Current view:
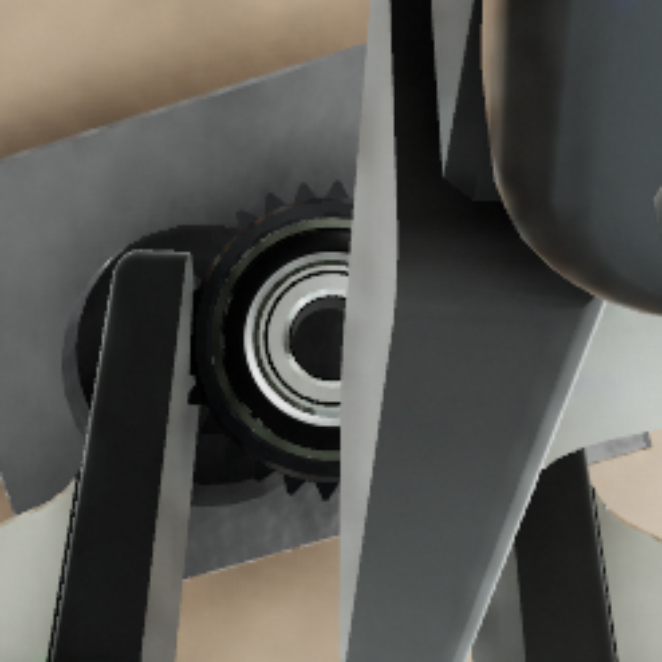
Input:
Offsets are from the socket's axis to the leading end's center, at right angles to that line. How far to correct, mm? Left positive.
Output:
13 mm

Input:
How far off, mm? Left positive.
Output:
-13 mm

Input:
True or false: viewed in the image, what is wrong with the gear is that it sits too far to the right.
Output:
True

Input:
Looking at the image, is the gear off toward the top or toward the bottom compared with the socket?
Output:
It's off toward the top of the image.

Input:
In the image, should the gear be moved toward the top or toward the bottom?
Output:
Bottom

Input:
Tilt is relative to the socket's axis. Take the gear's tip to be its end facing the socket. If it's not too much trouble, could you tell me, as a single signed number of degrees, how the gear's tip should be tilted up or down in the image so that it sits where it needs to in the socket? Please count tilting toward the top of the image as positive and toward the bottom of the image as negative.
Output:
+14°
